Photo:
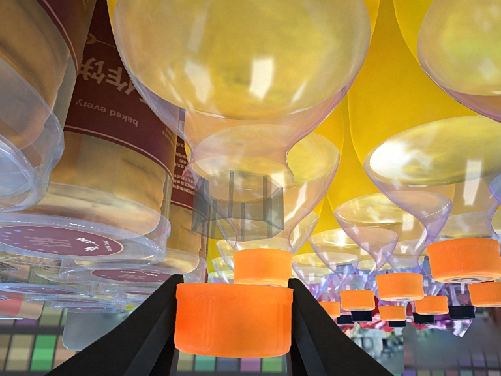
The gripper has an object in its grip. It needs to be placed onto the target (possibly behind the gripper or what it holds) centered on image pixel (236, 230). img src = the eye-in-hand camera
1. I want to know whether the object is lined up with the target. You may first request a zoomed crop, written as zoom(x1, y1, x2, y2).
zoom(90, 136, 330, 376)
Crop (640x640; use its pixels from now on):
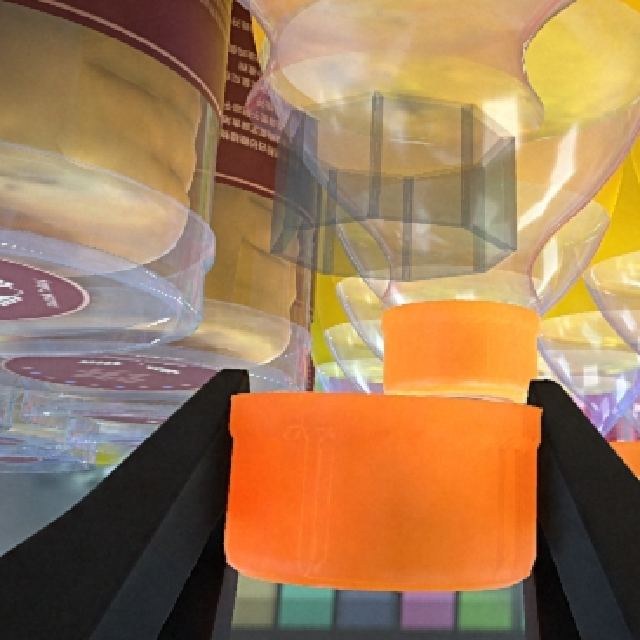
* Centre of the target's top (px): (391, 251)
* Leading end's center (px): (387, 404)
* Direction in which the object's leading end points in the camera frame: [0.04, -0.95, 0.30]
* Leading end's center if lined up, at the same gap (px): (386, 401)
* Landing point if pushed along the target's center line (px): (392, 257)
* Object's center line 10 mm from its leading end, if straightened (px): (384, 508)
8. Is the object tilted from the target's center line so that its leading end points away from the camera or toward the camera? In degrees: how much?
4 degrees toward
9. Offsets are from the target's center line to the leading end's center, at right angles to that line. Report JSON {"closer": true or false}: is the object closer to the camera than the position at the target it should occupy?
{"closer": false}
